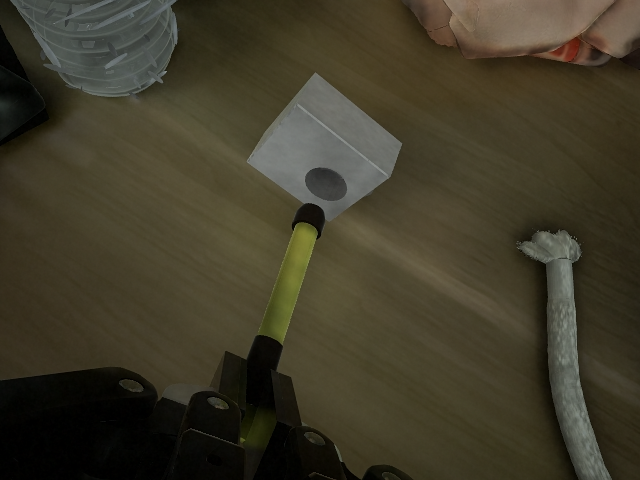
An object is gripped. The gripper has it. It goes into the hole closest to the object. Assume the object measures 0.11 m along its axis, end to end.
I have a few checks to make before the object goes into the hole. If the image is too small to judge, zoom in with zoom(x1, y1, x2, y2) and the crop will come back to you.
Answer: zoom(200, 140, 450, 390)
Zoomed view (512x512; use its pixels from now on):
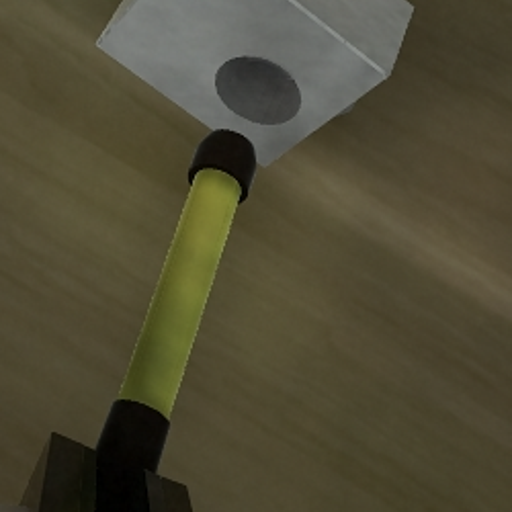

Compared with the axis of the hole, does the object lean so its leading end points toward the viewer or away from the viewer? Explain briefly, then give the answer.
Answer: Leading end at (230, 147)
50 mm back along its center line: (126, 381)
If it were straight, that would be at (127, 374)
The difference has a component of 7.3 px away from the viewer
At about 2.74 px/mm, that's 7.3 / 2.74 = 2.7 mm
Its tail end leans asin(2.7 / 50) = 3° that way, so its leading end points toward the viewer
Final answer: Toward

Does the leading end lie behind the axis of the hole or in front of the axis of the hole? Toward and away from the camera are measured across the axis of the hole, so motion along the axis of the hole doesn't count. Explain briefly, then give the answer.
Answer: Leading end at (230, 147), hole at (257, 91)
Gap along the axis ≈ 18.4 mm
Pushed straight in, it lands at (261, 80)
Its miss has a component of 11.3 px toward the viewer
Scale that way ≈ 3.45 px/mm
Offset = 11.3 / 3.45 = 3.3 mm
Final answer: In front

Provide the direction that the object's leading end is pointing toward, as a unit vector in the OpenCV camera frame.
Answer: [0.32, -0.77, 0.55]
